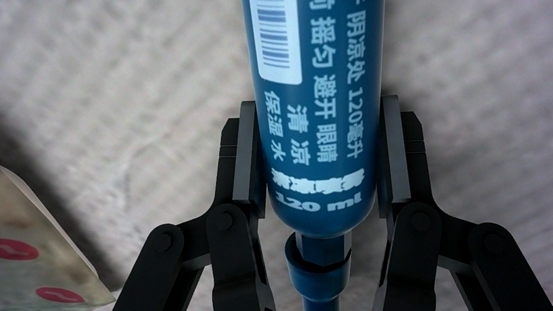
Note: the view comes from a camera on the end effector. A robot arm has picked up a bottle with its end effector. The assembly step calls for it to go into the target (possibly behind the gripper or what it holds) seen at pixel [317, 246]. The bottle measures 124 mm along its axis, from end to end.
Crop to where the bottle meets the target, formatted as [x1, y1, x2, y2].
[200, 61, 450, 311]
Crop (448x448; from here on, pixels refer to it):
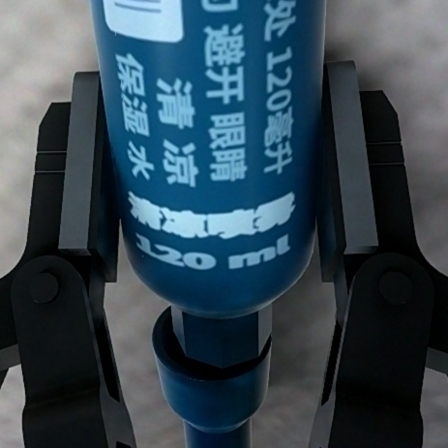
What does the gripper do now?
Shift the bottle 2.6 mm to the left and 2.2 mm away from the viewer. Then push it straight in.
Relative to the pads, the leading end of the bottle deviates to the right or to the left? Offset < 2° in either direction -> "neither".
neither
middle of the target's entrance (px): x=211, y=333
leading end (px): x=222, y=330
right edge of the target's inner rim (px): x=262, y=331
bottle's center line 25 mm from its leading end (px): x=218, y=246
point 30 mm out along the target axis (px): x=204, y=233
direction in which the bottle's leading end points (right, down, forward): [0.10, 0.83, 0.54]
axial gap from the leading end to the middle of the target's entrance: 3.0 mm
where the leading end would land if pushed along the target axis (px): x=222, y=339
